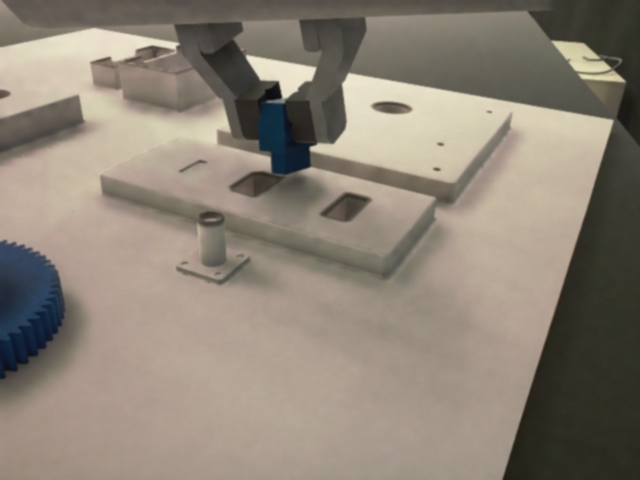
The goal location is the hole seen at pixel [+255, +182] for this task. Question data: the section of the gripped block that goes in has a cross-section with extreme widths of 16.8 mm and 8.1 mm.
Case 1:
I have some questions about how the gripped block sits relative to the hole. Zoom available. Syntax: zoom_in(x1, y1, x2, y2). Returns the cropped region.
zoom_in(180, 80, 360, 260)
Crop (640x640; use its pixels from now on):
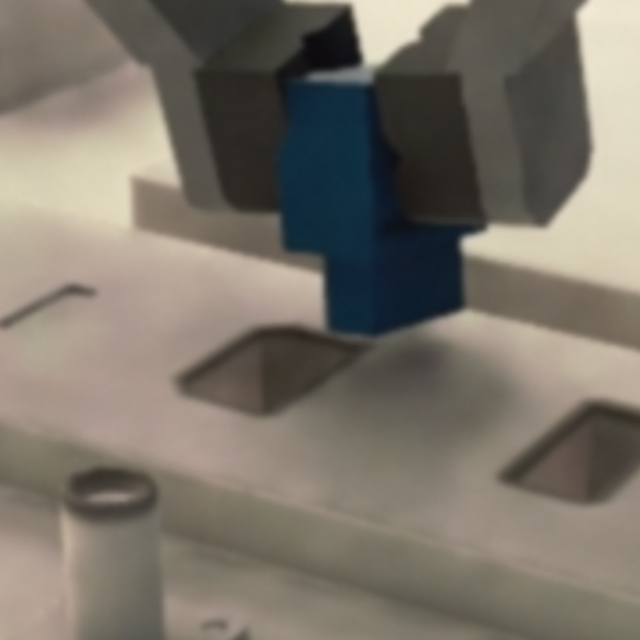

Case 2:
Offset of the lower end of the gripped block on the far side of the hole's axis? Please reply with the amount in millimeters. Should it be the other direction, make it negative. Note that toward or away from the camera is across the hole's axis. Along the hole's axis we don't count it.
4.1

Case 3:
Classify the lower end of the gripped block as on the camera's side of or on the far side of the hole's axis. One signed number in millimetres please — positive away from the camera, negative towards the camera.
4.1

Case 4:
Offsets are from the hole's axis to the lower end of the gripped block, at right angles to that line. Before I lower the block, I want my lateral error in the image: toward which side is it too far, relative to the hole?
The right.

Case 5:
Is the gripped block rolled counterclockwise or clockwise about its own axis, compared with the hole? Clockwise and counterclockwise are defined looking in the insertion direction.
clockwise

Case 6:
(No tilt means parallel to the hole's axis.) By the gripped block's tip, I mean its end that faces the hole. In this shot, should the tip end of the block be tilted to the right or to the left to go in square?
It should be tilted to the left.

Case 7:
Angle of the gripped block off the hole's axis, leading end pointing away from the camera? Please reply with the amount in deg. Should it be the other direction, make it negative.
-12

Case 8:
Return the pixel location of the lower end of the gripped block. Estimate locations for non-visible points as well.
(390, 320)

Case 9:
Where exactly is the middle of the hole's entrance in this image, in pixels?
(268, 365)

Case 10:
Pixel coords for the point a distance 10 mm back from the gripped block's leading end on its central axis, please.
(386, 226)

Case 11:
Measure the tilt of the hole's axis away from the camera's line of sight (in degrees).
66

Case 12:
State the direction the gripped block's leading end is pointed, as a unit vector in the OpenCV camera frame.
[0.03, 0.95, 0.30]

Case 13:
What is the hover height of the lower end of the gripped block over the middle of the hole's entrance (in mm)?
3.6

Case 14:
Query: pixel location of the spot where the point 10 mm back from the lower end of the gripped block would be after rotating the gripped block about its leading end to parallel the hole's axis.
(393, 231)

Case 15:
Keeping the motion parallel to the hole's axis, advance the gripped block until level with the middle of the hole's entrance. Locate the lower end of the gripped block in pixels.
(389, 352)
